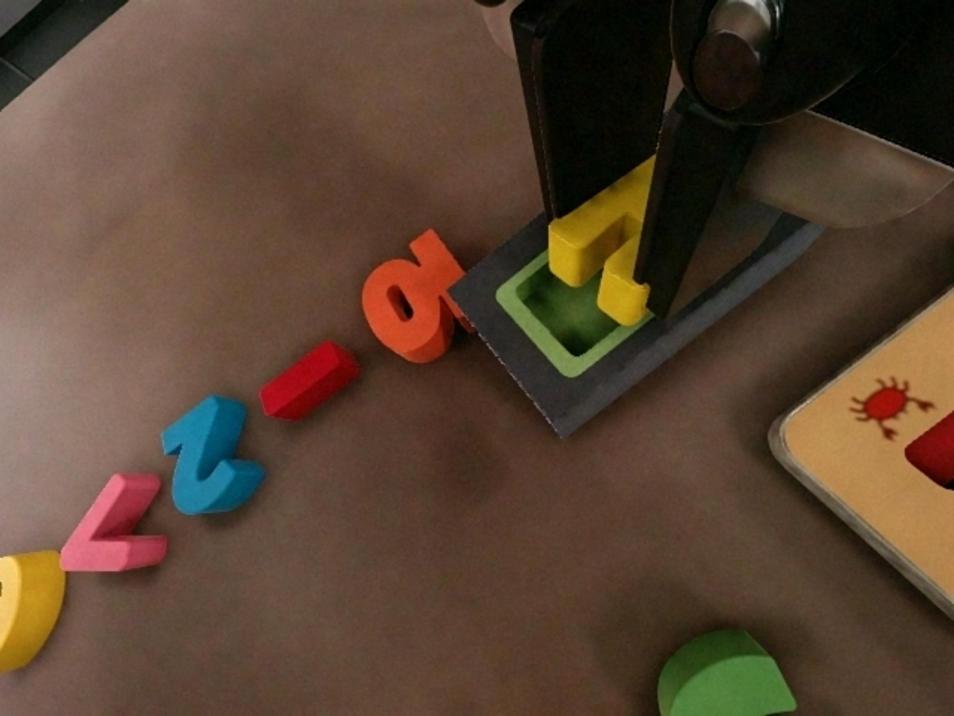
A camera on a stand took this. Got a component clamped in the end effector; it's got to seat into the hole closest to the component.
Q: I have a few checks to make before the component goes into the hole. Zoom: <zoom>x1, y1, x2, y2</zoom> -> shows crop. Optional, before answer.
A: <zoom>410, 50, 890, 530</zoom>
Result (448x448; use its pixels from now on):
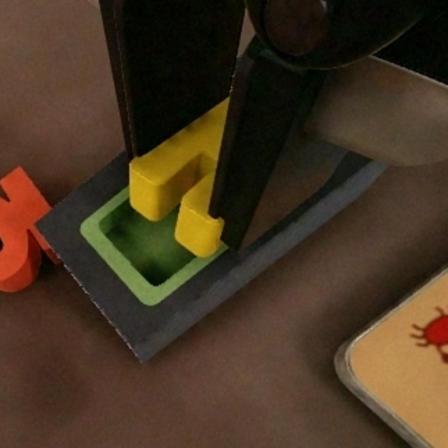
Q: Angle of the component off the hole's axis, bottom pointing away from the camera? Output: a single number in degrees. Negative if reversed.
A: -5
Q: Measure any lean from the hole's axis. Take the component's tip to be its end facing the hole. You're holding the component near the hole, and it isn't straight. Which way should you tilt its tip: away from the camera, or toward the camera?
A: away
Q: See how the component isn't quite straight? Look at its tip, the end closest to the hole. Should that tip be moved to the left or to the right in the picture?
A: Right
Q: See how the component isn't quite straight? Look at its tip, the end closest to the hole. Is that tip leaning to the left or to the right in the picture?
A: Left
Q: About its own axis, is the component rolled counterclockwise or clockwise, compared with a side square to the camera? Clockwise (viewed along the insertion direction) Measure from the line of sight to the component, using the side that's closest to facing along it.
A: clockwise
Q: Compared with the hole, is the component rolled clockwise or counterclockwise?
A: counterclockwise
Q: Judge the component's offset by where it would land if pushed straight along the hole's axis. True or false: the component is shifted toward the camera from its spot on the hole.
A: False
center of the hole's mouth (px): (177, 212)
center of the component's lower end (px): (212, 186)
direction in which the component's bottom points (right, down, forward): [0.20, 0.39, 0.90]
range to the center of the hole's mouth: 8.4 cm
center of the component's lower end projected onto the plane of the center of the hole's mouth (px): (211, 195)
